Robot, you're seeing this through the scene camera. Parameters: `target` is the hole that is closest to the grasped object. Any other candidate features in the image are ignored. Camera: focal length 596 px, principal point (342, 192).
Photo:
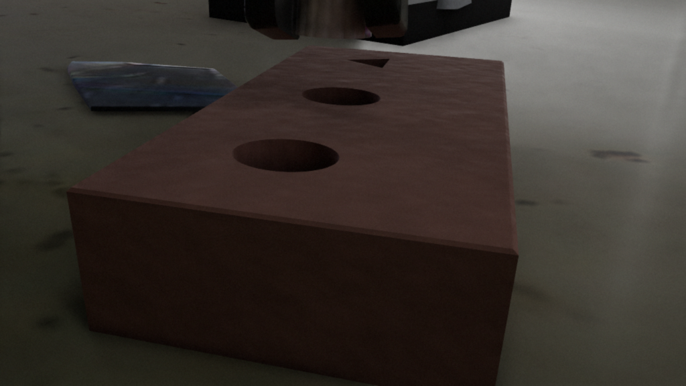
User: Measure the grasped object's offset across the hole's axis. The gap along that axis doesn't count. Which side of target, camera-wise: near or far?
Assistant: Near.
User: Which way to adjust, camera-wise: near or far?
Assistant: Far.
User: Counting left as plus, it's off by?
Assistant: 2.9 mm
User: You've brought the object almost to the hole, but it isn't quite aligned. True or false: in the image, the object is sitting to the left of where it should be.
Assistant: True
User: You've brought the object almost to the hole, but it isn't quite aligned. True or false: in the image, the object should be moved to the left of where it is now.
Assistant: False
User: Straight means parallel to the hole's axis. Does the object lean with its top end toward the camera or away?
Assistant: away
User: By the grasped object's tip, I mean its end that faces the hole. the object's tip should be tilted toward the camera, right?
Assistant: no
